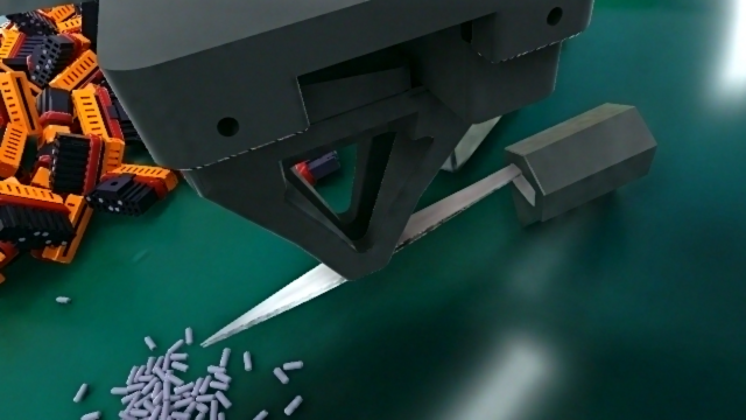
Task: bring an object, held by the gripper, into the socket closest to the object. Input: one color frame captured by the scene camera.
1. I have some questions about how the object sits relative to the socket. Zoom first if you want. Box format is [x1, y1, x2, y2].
[430, 90, 560, 220]
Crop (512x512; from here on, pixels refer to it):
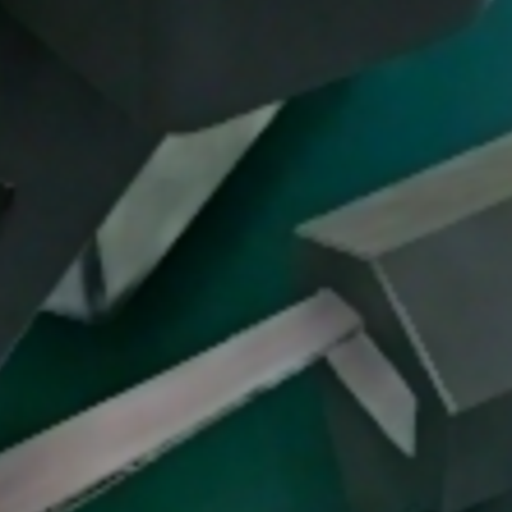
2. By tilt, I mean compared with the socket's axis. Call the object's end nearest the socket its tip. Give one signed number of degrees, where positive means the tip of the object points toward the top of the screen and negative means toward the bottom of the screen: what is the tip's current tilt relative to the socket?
5.2
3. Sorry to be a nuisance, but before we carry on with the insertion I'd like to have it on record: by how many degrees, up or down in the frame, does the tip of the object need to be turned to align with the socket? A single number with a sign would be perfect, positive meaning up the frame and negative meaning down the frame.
-5.2°
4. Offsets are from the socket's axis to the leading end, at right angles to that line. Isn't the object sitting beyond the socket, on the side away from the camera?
No
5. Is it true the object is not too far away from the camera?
Yes
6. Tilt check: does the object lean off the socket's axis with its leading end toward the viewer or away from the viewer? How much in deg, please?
Away, 1.5°
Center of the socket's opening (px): (365, 371)
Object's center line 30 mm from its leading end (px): (53, 472)
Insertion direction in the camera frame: [0.91, -0.40, 0.05]
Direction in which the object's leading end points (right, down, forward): [0.87, -0.48, 0.08]
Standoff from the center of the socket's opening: 0.3 mm
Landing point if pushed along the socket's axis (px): (349, 307)
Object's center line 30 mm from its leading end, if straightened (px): (37, 445)
